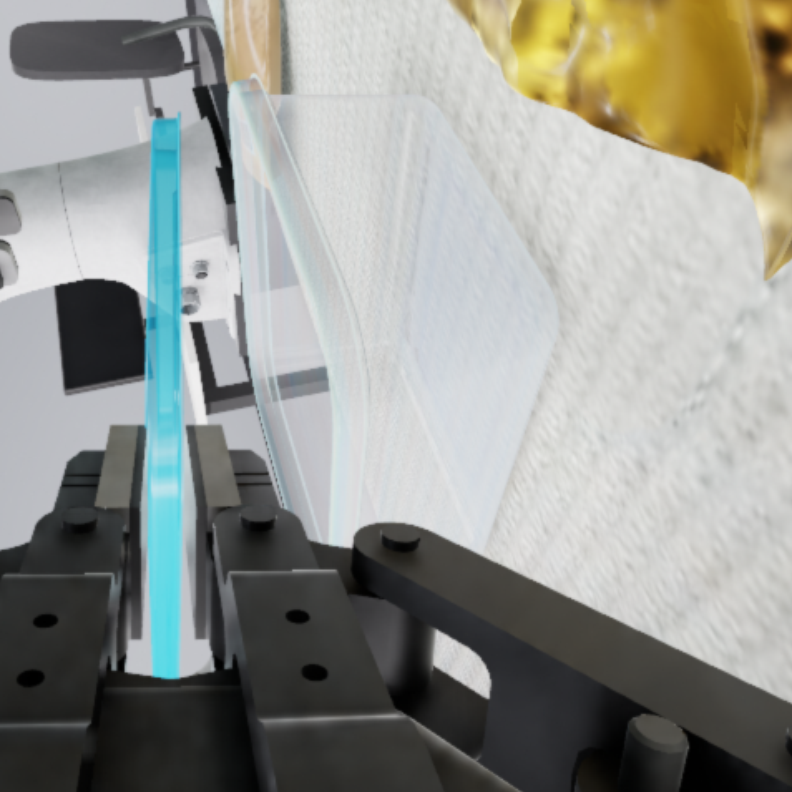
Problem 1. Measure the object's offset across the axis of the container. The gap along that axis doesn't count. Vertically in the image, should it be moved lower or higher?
Higher

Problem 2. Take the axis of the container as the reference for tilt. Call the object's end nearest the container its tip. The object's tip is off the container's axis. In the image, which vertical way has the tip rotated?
Down
